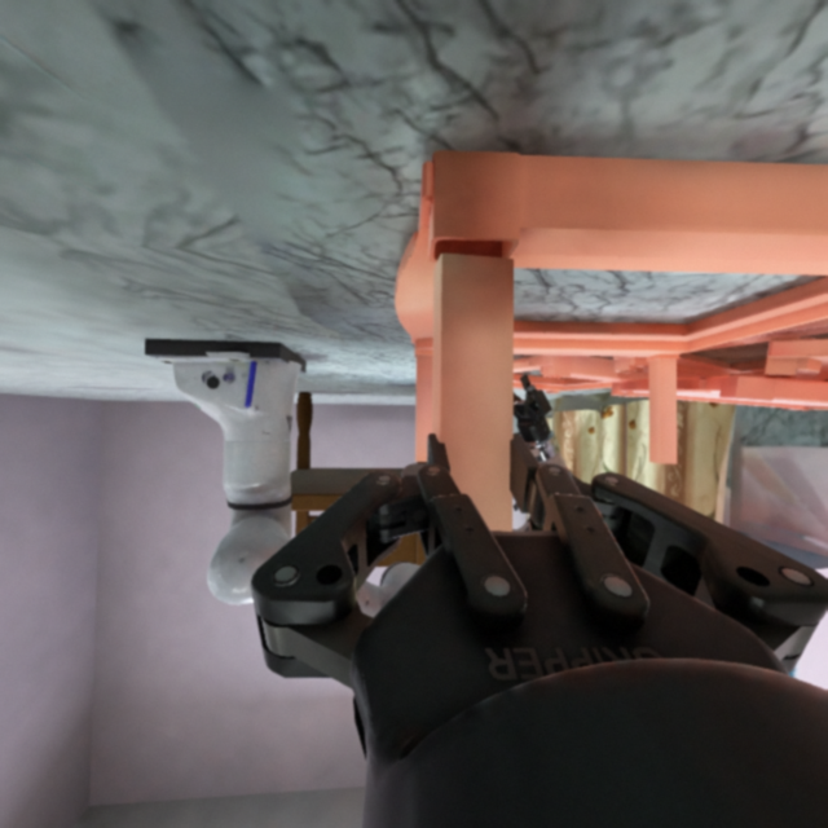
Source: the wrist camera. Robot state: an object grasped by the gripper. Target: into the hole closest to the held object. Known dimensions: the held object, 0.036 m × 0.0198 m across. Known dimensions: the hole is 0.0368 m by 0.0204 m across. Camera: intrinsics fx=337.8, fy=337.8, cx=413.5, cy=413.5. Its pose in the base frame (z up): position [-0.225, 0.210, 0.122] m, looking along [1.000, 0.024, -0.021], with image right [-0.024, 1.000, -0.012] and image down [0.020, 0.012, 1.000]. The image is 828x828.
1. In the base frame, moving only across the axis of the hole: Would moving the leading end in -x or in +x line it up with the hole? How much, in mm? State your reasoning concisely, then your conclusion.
Move right ≈ -0.3 mm, along [-0.19, 0.98, 0.00]
Move away from the camera ≈ -4.4 mm, along [0.98, 0.19, 0.00]
x: -0.3 × -0.19 + -4.4 × 0.98 = -4.3 mm
Answer: -x, 4.3 mm
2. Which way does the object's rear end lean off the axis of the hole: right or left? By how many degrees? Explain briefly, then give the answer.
Leading end at (472, 265)
50 mm back along its center line: (471, 365)
If it were straight, that would be at (471, 365)
The difference has a component of 0.1 px right
At about 2.05 px/mm, that's 0.1 / 2.05 = 0.0 mm
Its rear end leans asin(0.0 / 50) = 0° that way
Answer: 0°
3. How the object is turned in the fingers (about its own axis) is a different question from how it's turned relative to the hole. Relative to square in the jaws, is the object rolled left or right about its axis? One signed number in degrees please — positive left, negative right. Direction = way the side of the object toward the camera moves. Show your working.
Across its leading end, its midline runs from (436, 262) to (506, 268)
Square in the fingers, that would run from (436, 264) to (508, 265)
So it's rolled about 7° right
Answer: -7
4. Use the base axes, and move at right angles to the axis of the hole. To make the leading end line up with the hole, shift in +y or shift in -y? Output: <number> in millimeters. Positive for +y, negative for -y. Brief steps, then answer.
Move right ≈ -0.3 mm, along [-0.19, 0.98, 0.00]
Move away from the camera ≈ -4.4 mm, along [0.98, 0.19, 0.00]
y: -0.3 × 0.98 + -4.4 × 0.19 = -1.1 mm
Answer: -1.1
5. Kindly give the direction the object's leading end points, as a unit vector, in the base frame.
[0.00, 0.00, -1.00]
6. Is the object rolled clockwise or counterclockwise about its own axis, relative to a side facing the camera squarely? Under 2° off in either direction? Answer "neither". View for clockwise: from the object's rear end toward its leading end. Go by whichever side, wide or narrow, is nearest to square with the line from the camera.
clockwise
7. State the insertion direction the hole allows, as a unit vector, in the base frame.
[0.00, 0.00, -1.00]
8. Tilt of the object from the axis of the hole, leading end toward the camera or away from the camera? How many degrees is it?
0°
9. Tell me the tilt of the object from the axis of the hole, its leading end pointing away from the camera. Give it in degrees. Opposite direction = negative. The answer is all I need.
0
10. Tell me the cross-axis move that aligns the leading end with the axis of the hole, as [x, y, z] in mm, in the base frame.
[-4.2, -1.1, 0.0]
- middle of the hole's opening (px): (471, 251)
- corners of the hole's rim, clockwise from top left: (435, 238), (516, 240), (503, 261), (432, 260)
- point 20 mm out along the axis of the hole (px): (471, 292)
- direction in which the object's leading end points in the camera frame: [0.01, -1.00, 0.02]
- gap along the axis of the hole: 5.0 mm
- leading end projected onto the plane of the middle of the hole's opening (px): (472, 255)
